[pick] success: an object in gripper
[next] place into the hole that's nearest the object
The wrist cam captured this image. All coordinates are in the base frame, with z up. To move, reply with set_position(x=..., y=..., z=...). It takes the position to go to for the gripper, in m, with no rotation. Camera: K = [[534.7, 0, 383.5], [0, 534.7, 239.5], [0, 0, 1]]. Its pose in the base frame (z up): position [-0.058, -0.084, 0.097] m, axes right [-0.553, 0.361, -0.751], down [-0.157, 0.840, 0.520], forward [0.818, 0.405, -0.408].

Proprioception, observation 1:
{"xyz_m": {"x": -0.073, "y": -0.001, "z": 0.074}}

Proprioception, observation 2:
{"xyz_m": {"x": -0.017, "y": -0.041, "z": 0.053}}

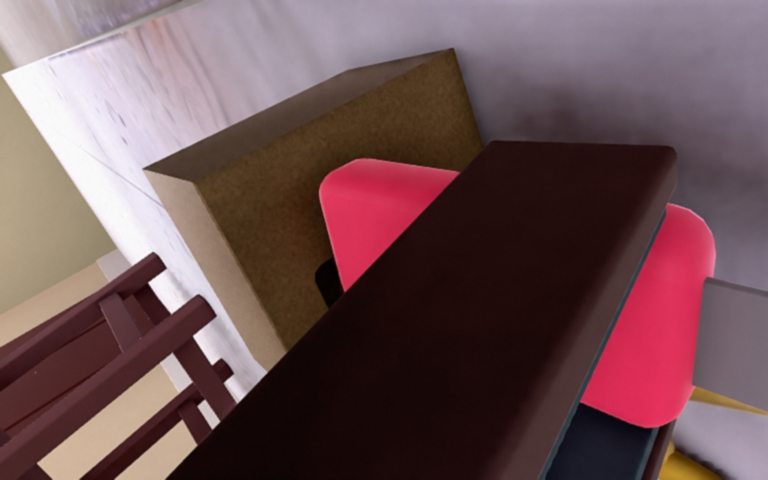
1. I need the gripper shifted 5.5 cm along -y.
set_position(x=-0.017, y=-0.096, z=0.053)

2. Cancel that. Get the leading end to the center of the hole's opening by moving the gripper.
set_position(x=-0.001, y=-0.017, z=0.052)

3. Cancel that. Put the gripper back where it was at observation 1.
set_position(x=-0.073, y=-0.001, z=0.074)
